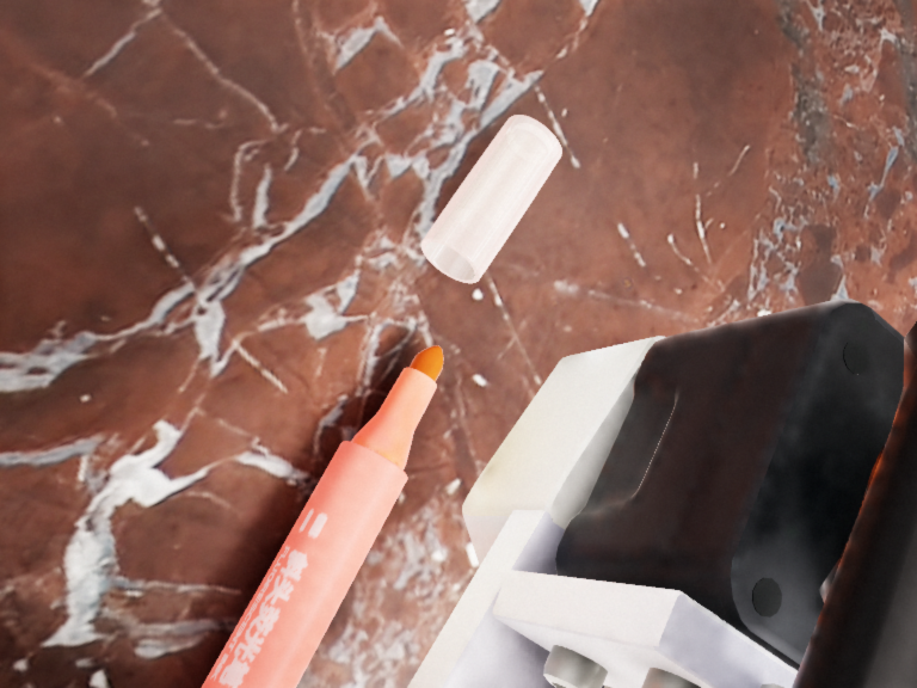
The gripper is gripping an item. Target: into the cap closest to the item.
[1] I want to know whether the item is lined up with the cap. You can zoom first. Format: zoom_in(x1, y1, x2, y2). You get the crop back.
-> zoom_in(320, 220, 590, 490)
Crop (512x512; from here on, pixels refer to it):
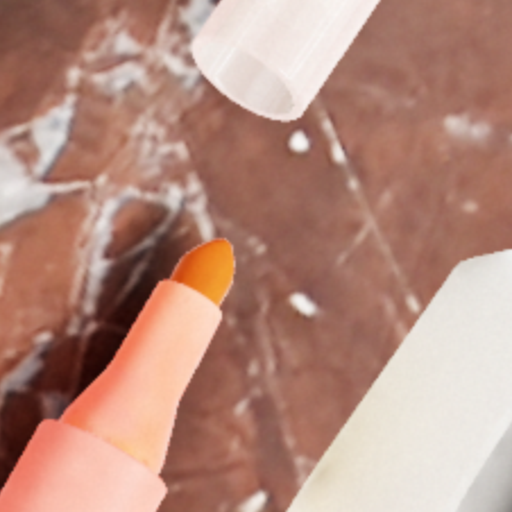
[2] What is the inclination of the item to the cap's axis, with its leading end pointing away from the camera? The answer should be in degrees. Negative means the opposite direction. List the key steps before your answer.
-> If it were straight, the item would be seen about 71° from end-on
It's seen about 72° from end-on
Its rear end leans 72 - 71 = 1° away from the camera, so its leading end points towards the camera
Answer: -1
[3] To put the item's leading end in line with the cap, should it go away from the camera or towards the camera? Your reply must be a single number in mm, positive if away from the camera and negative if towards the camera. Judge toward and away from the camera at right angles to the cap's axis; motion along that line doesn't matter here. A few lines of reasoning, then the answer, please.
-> Leading end at [221, 244], cap at [246, 79]
Gap along the axis ≈ 16.8 mm
Pushed straight in, it lands at [300, 123]
Its miss has a component of 6.7 px away from the camera
Scale that way ≈ 3.68 px/mm
Offset = 6.7 / 3.68 = 1.8 mm
Answer: -1.8
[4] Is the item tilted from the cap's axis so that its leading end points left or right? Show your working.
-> Leading end at [221, 244]
30 mm back along its center line: [86, 487]
If it were straight, that would be at [68, 475]
The difference has a component of 21.6 px right
At about 9.79 px/mm, that's 21.6 / 9.79 = 2.2 mm
Its rear end leans asin(2.2 / 30) = 4° that way, so its leading end points left
Answer: Left
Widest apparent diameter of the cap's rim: 104 px
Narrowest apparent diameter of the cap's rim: 42 px
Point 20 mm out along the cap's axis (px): [149, 222]
